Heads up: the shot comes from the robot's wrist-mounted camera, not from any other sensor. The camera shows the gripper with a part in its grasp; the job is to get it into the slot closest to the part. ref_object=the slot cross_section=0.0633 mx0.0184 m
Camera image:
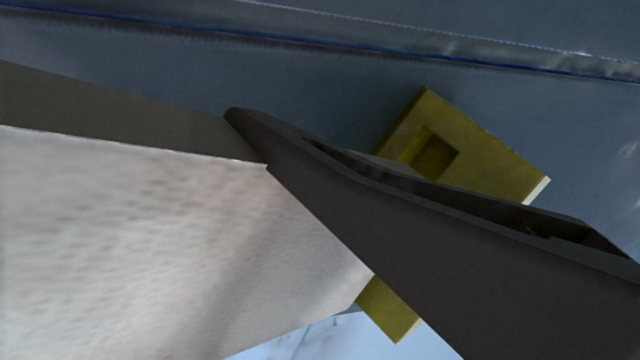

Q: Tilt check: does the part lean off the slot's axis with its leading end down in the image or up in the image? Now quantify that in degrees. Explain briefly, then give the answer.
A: Leading end at (376, 237)
50 mm back along its center line: (315, 245)
If it were straight, that would be at (317, 246)
The difference has a component of 0.9 px up in the image
At about 3.25 px/mm, that's 0.9 / 3.25 = 0.3 mm
Its back end leans asin(0.3 / 50) = 0° that way
So: 0°
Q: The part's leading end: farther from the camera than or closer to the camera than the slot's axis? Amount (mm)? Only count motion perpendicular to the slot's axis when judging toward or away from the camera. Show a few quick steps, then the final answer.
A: Leading end at (376, 237), slot at (392, 199)
Gap along the axis ≈ 7.3 mm
Pushed straight in, it lands at (383, 237)
Its miss has a component of 11.3 px farther from the camera
Scale that way ≈ 2.3 px/mm
Offset = 11.3 / 2.3 = 4.9 mm
So: Farther, 4.9 mm
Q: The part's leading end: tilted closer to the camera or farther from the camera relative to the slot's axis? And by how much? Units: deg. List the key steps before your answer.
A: If it were straight, the part would be seen about 22° from end-on
It's seen about 22° from end-on
Its back end leans 22 - 22 = 0°
So: 0°
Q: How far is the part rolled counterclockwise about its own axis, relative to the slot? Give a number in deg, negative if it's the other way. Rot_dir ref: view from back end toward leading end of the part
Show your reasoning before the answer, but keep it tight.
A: Across its leading end, its midline runs from (361, 224) to (392, 251)
Matched to the slot, that would run from (362, 224) to (391, 252)
So it's rolled about 2° counterclockwise
So: 2
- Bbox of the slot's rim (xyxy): [332, 124, 459, 271]
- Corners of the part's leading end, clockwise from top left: (406, 163), (439, 189), (348, 308), (320, 281)
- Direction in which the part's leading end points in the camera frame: [0.48, 0.06, 0.87]
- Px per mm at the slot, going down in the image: 2.4
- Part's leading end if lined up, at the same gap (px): (386, 199)
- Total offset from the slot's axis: 16.0 mm
